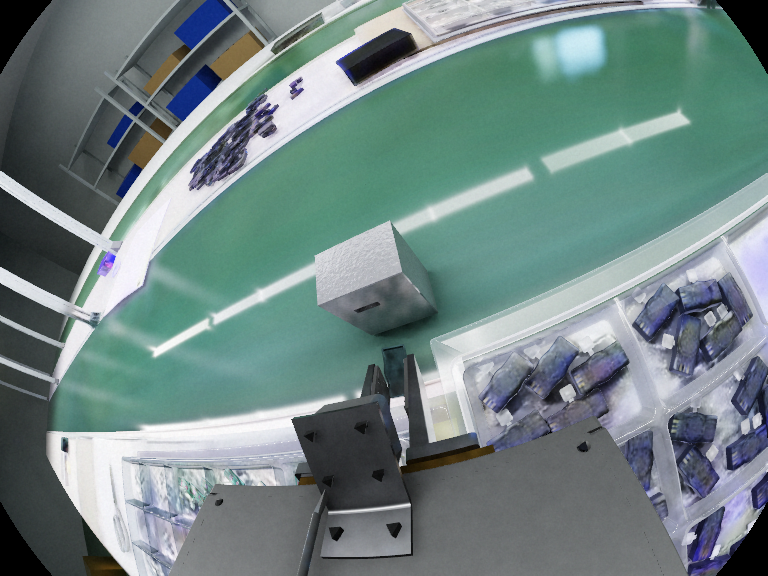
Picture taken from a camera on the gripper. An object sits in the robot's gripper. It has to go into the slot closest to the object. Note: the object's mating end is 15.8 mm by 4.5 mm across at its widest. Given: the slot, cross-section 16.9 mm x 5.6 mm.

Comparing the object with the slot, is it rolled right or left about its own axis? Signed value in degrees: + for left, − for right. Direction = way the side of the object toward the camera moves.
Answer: -22.0

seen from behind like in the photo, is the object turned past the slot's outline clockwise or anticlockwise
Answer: clockwise

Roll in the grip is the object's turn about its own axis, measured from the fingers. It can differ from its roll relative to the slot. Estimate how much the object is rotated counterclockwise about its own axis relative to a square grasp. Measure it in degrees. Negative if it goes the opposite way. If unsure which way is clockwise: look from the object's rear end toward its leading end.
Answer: -12.6

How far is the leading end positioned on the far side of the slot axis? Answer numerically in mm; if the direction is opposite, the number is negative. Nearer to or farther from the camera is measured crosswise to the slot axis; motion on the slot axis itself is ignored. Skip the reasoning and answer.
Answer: 18

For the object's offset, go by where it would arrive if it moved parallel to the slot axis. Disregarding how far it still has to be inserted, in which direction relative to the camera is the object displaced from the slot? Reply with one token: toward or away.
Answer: away

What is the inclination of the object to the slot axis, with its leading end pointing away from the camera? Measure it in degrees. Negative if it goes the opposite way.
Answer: 1.0

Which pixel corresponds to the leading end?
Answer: (392, 347)

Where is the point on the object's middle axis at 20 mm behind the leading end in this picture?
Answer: (398, 376)

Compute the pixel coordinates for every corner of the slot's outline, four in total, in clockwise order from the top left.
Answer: (353, 310), (377, 301), (381, 304), (357, 313)

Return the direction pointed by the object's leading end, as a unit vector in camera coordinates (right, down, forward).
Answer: [-0.17, -0.85, 0.50]

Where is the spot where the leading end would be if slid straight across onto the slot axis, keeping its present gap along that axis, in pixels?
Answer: (372, 341)

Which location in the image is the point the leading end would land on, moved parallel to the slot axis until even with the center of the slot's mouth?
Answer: (387, 315)

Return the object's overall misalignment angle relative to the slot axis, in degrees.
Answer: 1.2 degrees
